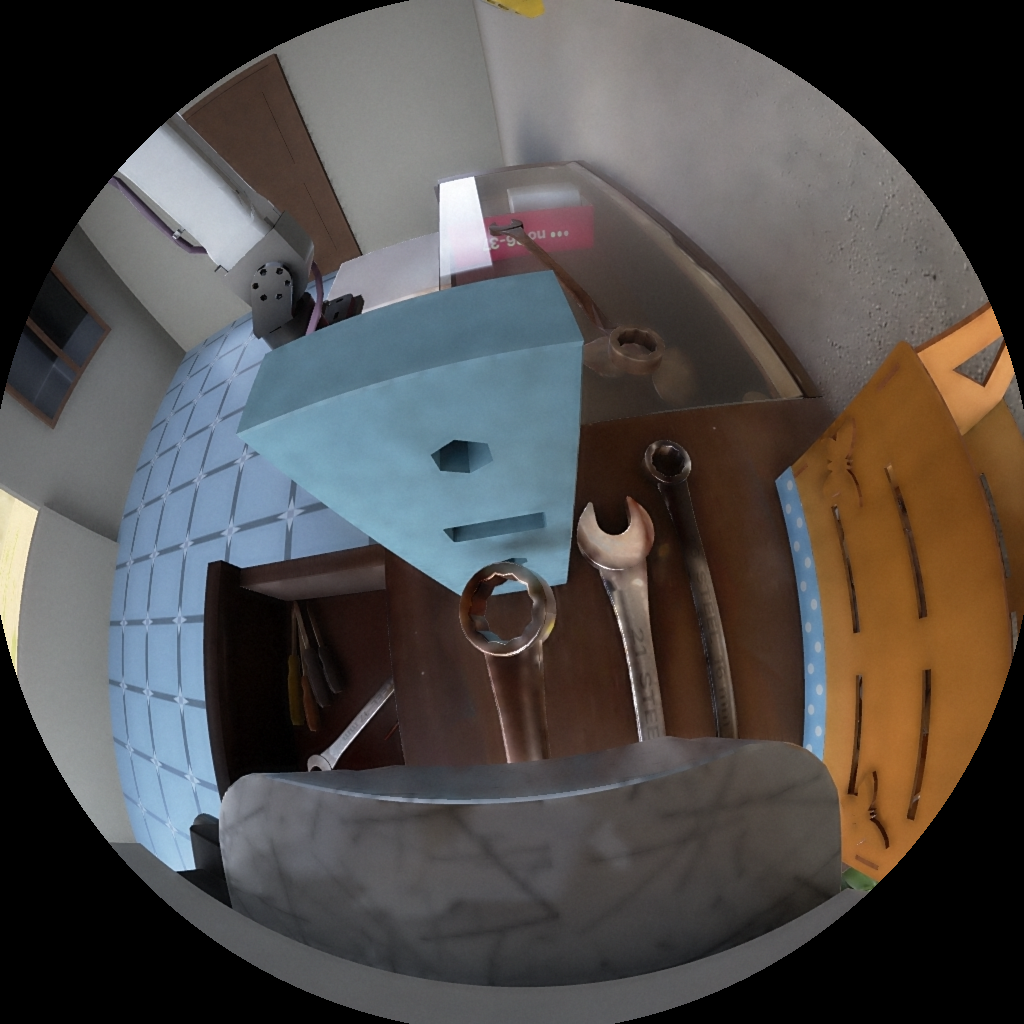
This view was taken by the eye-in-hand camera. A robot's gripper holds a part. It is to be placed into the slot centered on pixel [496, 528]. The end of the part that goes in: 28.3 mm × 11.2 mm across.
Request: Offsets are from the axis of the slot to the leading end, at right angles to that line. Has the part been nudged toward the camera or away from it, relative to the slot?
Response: Away from it
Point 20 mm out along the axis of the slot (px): x=505, y=594
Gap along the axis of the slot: 8 mm
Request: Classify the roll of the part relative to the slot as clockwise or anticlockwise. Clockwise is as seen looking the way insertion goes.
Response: Anticlockwise
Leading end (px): x=501, y=565
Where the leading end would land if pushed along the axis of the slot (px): x=498, y=543
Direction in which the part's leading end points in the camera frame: [-0.14, -0.91, 0.40]
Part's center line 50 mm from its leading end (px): x=522, y=718
